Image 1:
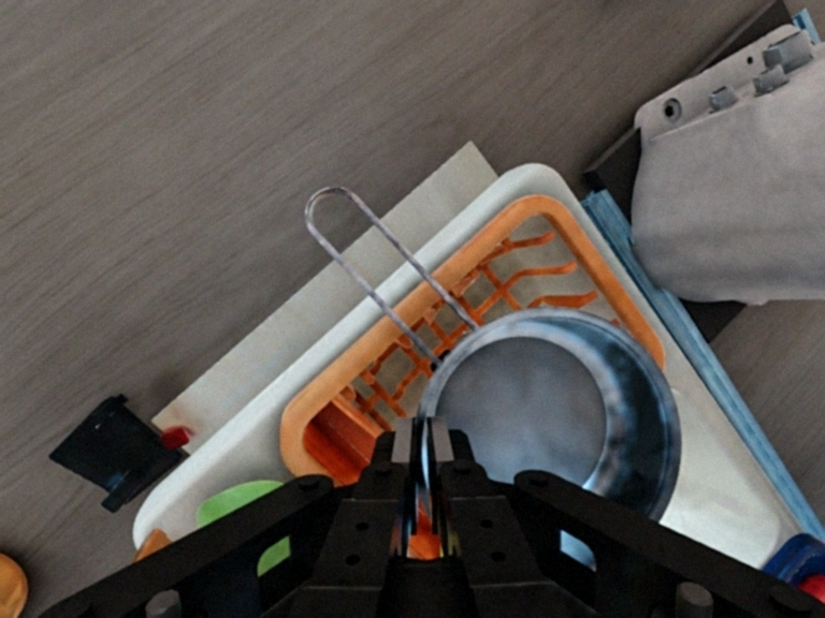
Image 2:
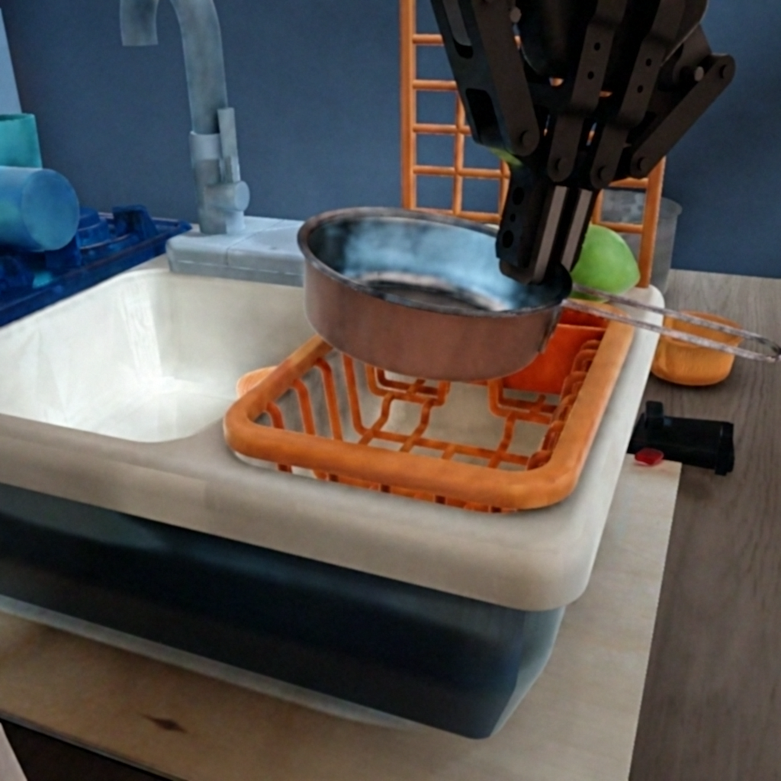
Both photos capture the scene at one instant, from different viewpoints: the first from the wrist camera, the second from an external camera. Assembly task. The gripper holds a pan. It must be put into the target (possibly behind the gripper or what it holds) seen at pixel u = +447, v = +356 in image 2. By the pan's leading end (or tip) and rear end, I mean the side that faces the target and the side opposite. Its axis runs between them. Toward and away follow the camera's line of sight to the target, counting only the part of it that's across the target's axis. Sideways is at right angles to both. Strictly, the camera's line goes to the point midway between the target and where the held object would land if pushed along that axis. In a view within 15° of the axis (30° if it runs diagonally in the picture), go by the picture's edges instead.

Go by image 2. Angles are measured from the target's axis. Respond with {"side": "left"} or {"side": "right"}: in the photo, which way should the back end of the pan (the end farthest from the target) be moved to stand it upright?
{"side": "left"}

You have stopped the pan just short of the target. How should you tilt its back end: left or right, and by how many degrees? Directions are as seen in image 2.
Left, 10°

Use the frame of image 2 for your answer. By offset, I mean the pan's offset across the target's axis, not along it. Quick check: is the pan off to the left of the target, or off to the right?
It's off to the left.

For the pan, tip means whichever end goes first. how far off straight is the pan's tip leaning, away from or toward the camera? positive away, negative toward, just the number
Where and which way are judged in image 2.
+3°

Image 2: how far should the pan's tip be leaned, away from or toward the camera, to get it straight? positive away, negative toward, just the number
-3°

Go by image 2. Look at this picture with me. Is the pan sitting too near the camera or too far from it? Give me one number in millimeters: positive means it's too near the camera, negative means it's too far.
-3.7 mm

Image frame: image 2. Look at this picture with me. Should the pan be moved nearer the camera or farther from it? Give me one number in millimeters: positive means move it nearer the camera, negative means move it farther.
+3.7 mm

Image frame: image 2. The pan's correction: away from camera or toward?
Toward the camera.
